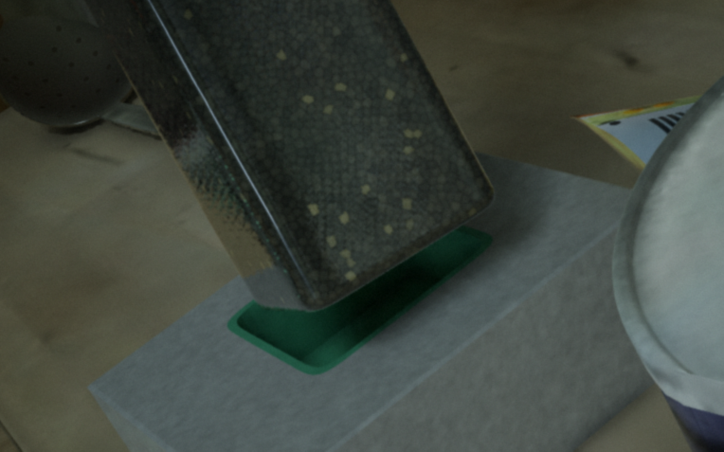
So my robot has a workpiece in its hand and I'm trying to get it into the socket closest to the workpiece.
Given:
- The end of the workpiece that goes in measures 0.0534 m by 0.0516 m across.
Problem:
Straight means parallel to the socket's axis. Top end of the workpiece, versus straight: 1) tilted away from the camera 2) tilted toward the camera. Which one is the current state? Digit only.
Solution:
1
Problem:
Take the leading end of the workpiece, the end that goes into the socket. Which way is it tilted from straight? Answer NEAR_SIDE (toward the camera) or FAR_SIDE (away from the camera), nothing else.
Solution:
NEAR_SIDE
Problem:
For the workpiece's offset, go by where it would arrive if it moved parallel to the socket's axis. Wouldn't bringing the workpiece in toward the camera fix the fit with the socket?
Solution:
No
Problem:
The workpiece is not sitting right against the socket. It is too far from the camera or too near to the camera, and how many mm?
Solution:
Too near to the camera, by 23 mm.
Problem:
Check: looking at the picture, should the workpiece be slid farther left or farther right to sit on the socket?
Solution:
Farther left
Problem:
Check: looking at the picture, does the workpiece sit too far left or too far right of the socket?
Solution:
Too far right
